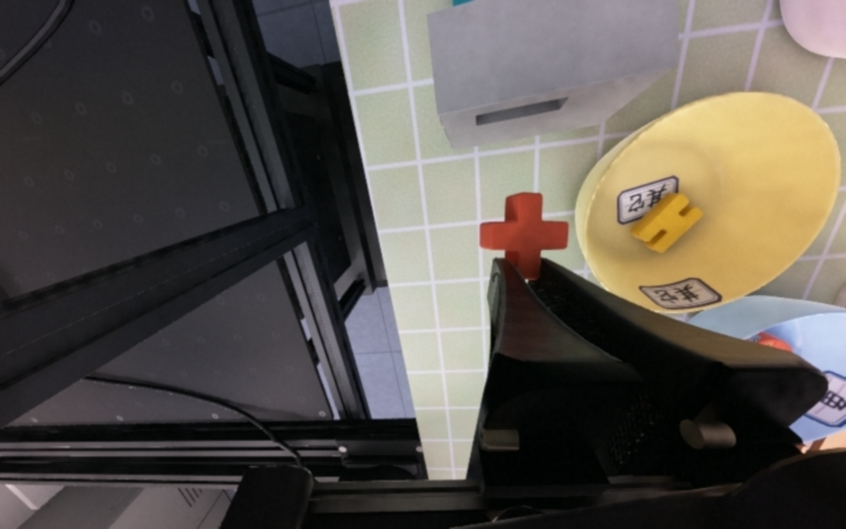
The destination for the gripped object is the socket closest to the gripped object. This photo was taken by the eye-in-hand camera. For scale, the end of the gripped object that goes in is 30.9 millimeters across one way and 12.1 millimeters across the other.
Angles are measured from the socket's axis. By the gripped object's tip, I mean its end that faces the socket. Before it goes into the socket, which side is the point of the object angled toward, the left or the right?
It's angled toward the right.
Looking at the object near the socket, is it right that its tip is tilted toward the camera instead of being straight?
No
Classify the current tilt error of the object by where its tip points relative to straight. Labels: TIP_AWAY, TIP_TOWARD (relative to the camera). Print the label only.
TIP_AWAY
